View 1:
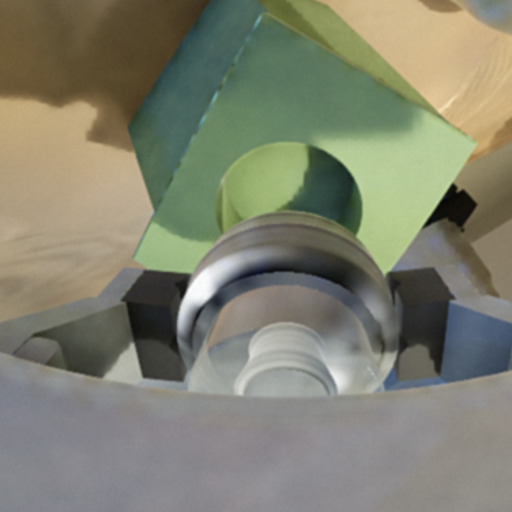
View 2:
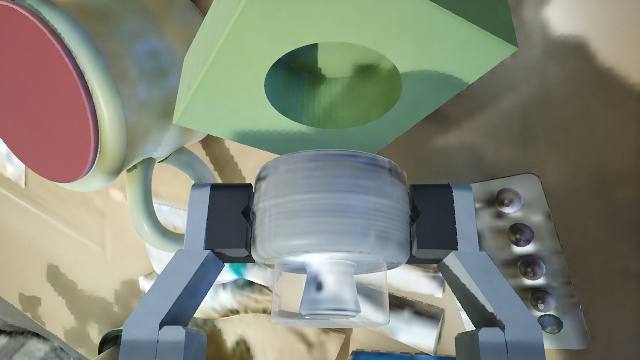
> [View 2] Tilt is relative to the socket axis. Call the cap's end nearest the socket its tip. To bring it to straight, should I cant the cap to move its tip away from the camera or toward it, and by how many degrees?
Tip away from the camera, 7.4°
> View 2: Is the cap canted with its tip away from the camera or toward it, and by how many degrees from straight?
Tip toward the camera, 7.4°
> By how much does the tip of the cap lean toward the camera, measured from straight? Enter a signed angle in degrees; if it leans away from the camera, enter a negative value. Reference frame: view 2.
7.4°
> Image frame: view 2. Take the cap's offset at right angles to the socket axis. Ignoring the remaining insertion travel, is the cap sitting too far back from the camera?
No.
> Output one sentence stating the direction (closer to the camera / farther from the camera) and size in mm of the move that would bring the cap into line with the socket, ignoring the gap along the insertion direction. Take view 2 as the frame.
Move it 5 mm farther from the camera.
